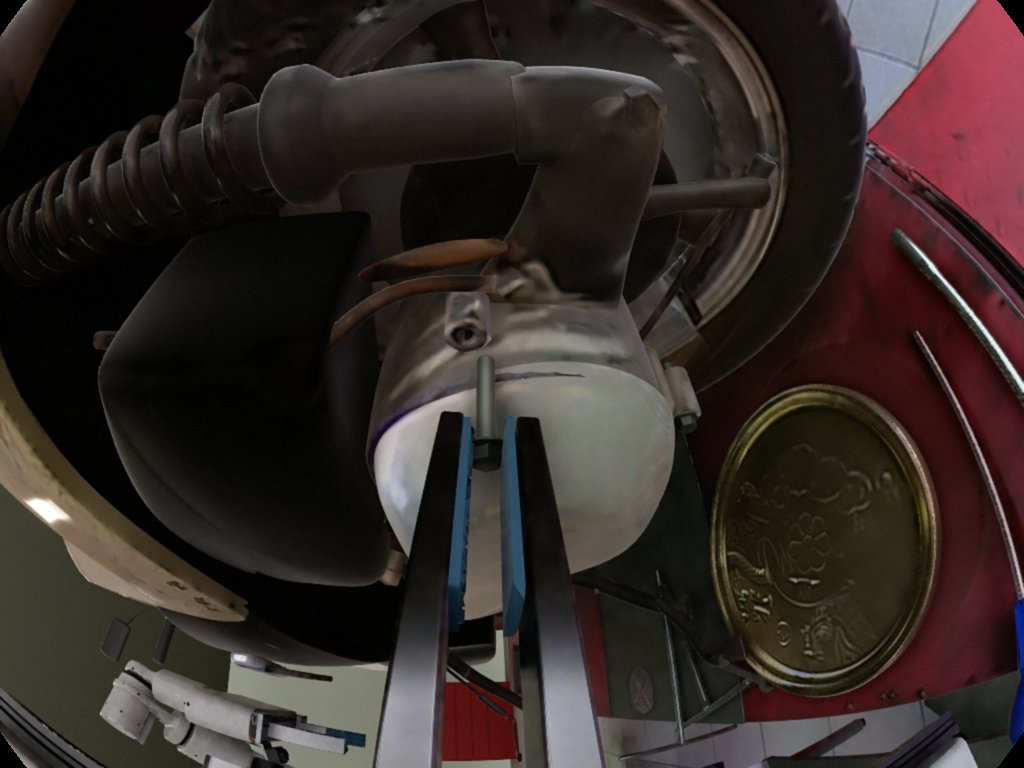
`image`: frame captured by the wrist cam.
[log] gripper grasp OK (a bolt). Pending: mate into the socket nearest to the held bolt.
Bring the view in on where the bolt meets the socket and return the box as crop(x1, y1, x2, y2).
crop(410, 290, 550, 430)
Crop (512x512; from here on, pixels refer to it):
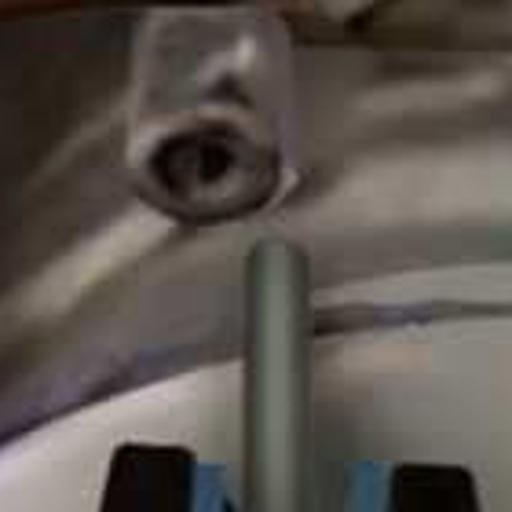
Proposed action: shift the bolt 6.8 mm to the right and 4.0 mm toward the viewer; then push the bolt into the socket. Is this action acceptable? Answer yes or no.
No. That move goes the wrong way. Shift the bolt 6.8 mm to the left and 4.0 mm toward the viewer. Then slide it straight in.
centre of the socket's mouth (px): (203,172)
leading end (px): (277,256)
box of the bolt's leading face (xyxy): [244, 233, 309, 278]
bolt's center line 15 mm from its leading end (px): (277,385)
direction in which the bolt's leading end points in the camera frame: [-0.04, -0.77, 0.64]
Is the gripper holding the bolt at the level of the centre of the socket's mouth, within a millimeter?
no
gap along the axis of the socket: 6.9 mm
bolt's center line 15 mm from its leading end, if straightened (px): (278,385)
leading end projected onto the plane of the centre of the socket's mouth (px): (276,203)
